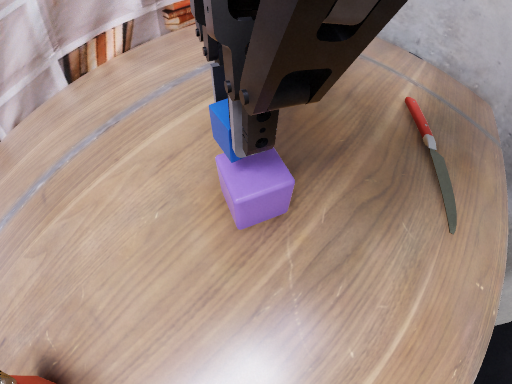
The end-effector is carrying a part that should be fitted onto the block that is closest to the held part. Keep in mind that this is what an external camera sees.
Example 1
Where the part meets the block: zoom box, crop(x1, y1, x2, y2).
crop(140, 90, 330, 280)
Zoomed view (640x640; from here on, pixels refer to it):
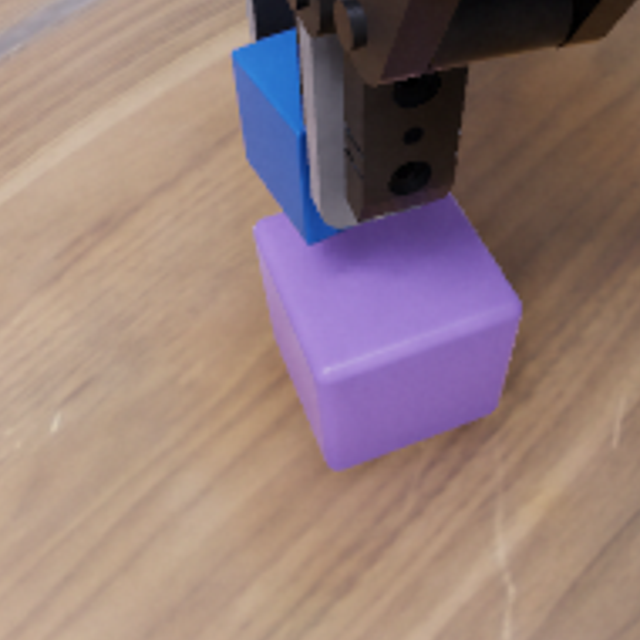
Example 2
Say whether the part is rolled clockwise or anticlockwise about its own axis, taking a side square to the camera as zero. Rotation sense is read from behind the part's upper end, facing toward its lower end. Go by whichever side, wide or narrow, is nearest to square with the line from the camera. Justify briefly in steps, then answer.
Across its lower end, its midline runs from (275, 201) to (397, 151)
Square to the camera, that would run from (268, 178) to (407, 172)
So it's rolled about 27° anticlockwise
Final answer: Anticlockwise
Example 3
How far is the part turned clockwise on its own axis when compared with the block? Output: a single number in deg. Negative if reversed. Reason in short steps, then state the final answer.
Across its lower end, its midline runs from (275, 201) to (397, 151)
Matched to the block, that would run from (271, 194) to (402, 157)
So it's rolled about 9° anticlockwise
Final answer: -9
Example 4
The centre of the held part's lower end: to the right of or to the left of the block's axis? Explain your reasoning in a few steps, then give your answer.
Lower end at (337, 175), block at (382, 258)
Gap along the axis ≈ 17.2 mm
Pushed straight on, it lands at (341, 238)
Its miss has a component of 40.2 px to the left
Scale that way ≈ 5.2 px/mm
Offset = 40.2 / 5.2 = 7.7 mm
Final answer: Left
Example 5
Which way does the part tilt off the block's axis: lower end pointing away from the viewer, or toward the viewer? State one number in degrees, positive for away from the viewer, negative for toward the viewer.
0
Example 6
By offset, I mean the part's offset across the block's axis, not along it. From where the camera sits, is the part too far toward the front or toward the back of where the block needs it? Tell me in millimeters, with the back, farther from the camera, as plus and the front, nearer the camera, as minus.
+5.5 mm
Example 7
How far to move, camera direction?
5.5 mm toward the camera.
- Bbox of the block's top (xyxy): [251, 164, 526, 377]
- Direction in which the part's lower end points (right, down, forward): [-0.02, 0.55, 0.84]
